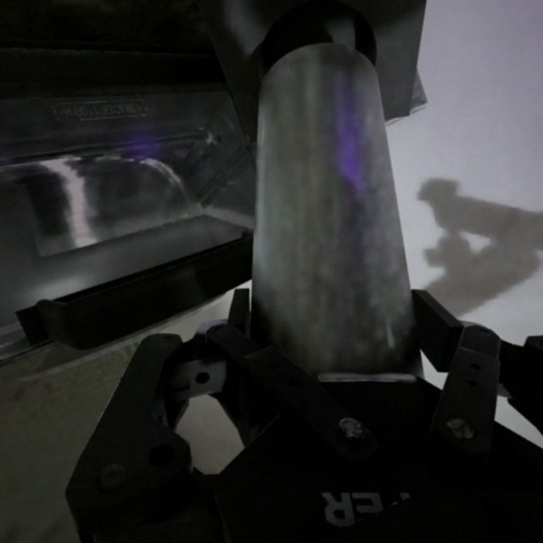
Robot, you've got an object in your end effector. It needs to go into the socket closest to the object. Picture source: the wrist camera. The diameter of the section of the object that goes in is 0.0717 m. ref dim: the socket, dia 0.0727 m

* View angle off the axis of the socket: 33°
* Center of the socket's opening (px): [316, 67]

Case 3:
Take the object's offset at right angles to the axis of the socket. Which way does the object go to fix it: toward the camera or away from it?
Toward the camera, 3 mm.
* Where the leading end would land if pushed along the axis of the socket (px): [316, 72]
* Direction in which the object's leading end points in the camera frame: [0.00, -0.96, 0.29]

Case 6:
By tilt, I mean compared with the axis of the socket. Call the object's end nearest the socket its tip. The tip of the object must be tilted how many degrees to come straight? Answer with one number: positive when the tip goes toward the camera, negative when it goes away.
-9°
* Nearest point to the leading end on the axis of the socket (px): [317, 92]
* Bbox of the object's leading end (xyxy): [259, 41, 378, 136]
